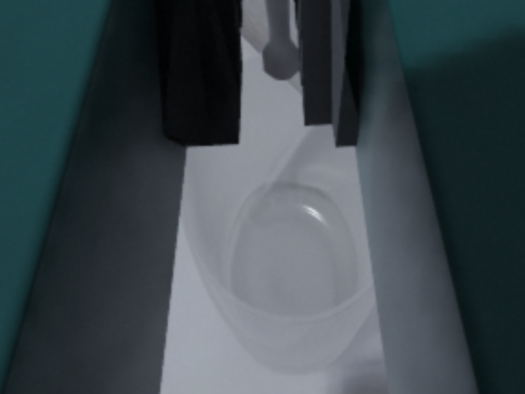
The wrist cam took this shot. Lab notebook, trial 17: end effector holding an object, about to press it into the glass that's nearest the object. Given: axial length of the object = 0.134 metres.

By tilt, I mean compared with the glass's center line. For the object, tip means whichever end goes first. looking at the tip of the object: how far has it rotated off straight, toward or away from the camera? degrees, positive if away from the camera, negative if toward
+2°

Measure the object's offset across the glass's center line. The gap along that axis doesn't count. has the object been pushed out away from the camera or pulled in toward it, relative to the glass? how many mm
pulled in toward the camera, 5.5 mm

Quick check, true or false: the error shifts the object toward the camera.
True

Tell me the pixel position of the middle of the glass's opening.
(290, 164)

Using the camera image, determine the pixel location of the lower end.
(282, 78)

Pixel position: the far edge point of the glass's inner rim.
(284, 51)

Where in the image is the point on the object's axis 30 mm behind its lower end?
(278, 12)

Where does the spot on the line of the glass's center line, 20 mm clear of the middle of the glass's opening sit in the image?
(288, 134)

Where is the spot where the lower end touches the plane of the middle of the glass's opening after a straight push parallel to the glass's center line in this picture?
(288, 186)

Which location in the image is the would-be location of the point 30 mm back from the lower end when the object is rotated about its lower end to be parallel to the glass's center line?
(278, 8)

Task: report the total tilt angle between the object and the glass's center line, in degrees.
2°
